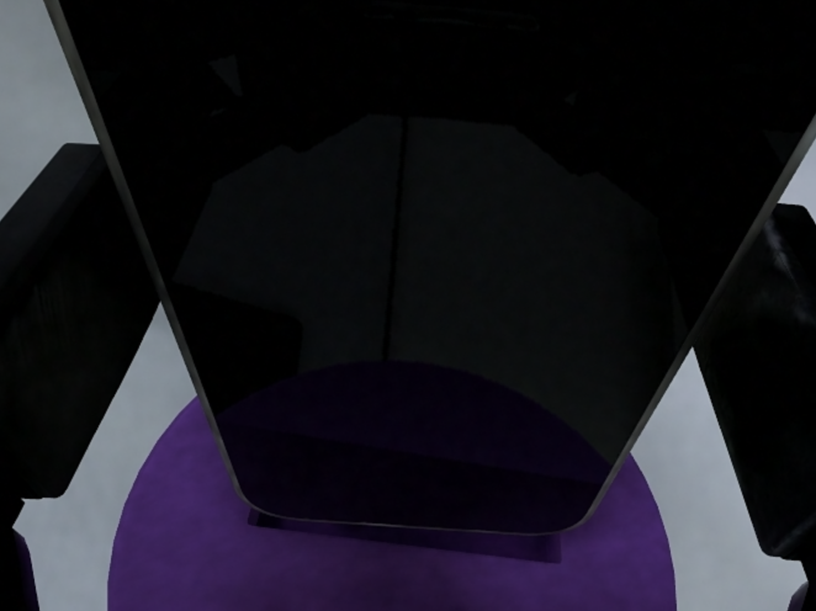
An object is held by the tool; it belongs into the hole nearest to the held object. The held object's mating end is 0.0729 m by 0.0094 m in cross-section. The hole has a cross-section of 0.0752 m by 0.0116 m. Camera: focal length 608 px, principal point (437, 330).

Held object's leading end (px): (414, 509)
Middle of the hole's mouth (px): (408, 521)
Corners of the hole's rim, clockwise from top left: (259, 479), (558, 518), (562, 564), (246, 524)
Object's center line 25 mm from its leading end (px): (419, 451)
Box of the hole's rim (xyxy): [246, 479, 562, 564]
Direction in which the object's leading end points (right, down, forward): [-0.07, 0.66, 0.75]
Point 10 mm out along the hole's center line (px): (413, 503)
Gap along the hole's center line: 13 mm
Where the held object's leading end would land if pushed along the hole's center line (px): (407, 533)
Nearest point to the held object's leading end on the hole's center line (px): (415, 496)
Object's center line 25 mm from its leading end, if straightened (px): (428, 453)
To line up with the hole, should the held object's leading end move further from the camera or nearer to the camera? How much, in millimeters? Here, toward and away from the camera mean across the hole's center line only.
3 mm further
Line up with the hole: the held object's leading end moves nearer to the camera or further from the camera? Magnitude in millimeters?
3 mm further
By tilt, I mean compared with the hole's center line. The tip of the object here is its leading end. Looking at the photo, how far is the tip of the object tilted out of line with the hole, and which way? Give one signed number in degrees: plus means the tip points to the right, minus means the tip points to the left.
4°
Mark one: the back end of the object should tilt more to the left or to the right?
right
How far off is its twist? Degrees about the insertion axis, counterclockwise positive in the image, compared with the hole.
+2
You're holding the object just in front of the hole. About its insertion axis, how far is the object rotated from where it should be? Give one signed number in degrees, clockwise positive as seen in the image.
-2°
